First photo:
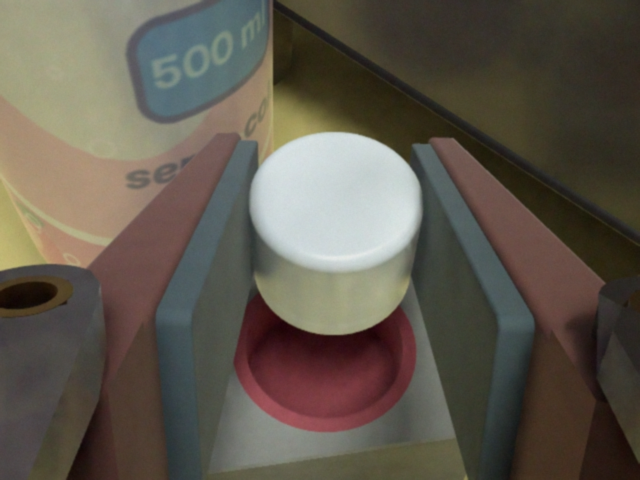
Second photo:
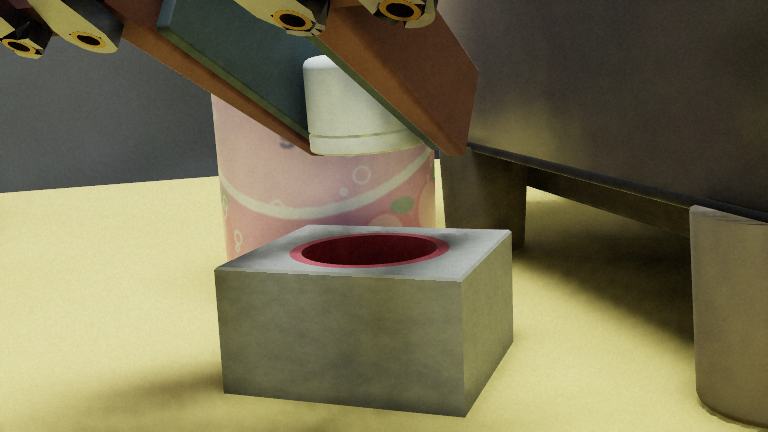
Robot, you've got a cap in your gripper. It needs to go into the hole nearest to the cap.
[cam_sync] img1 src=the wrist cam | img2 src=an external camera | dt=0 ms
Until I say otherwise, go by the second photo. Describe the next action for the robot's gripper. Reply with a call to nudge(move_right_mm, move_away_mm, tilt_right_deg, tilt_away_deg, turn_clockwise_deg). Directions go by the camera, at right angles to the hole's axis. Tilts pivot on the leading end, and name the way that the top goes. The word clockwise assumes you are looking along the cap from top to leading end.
nudge(-1.2, -1.3, 3, 3, 0)
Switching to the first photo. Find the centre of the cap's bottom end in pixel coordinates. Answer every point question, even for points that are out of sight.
(332, 265)
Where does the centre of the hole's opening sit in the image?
(324, 343)
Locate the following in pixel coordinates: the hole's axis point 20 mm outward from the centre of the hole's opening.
(329, 285)
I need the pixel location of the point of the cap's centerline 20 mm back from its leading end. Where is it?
(336, 191)
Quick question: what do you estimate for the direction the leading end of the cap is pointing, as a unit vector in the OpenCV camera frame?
[-0.01, 0.57, 0.82]
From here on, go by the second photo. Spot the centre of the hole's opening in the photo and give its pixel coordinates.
(369, 248)
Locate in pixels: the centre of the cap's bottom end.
(370, 144)
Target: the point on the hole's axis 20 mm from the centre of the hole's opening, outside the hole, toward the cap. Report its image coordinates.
(365, 160)
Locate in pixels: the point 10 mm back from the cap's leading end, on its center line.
(365, 99)
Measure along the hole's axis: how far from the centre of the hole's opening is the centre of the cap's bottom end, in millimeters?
23.3 mm
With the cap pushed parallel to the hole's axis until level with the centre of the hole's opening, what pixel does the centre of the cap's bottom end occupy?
(374, 247)
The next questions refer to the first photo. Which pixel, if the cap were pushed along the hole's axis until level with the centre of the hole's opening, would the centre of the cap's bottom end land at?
(326, 336)
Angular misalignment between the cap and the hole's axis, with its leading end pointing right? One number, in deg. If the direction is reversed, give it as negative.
0.8
